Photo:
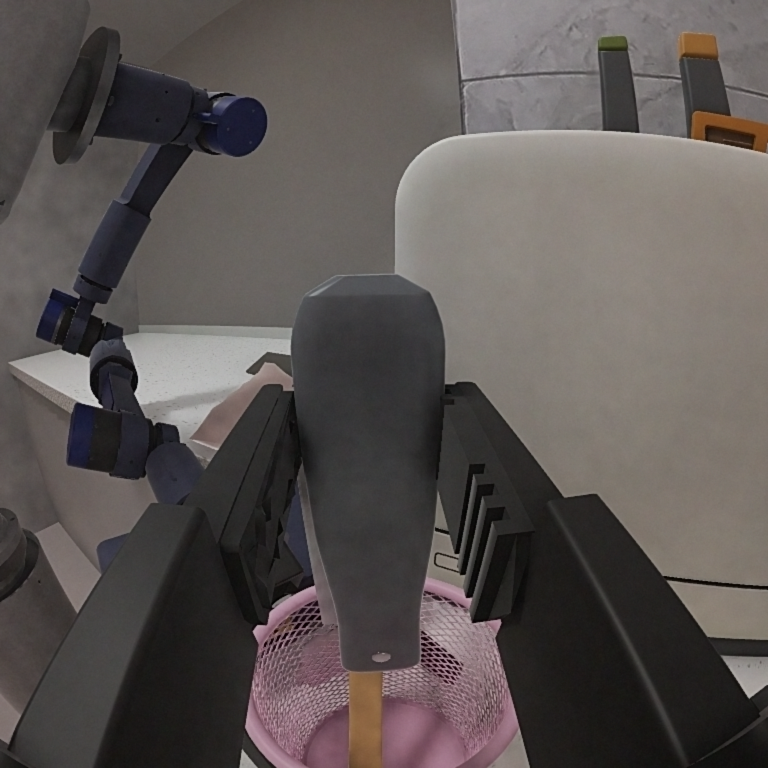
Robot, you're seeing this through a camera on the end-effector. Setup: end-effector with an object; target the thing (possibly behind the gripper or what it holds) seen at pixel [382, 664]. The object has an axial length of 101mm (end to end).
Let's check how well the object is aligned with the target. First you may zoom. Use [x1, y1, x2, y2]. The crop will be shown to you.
[150, 298, 620, 768]
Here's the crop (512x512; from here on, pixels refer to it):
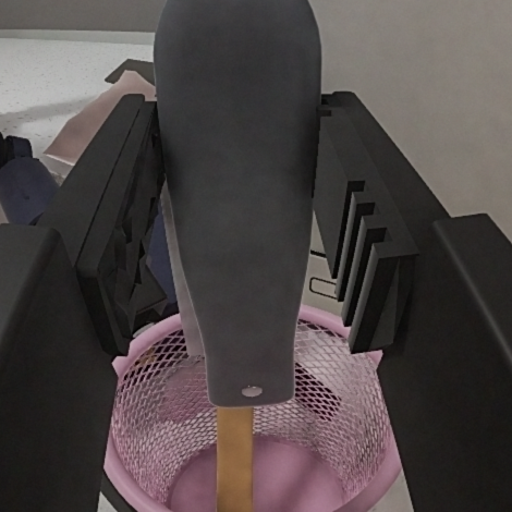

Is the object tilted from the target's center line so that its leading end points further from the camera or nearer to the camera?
Further

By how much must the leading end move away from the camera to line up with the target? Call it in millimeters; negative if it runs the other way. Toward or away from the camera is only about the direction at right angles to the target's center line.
+0.5

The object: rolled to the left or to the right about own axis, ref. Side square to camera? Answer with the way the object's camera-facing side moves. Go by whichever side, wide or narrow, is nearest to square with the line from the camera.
Right

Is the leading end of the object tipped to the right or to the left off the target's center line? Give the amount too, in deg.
Right, 1°

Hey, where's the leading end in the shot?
[251, 396]

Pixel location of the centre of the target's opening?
[253, 399]

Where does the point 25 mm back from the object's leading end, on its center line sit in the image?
[248, 341]

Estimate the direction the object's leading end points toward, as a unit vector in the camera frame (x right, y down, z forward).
[0.02, 0.95, 0.31]

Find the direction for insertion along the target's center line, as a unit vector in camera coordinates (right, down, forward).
[0.01, 0.96, 0.26]

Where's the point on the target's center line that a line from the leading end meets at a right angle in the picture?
[252, 395]

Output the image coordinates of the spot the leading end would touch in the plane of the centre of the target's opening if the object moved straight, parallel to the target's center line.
[251, 400]

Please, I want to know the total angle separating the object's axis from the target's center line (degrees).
3°

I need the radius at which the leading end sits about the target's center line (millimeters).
0.6 mm
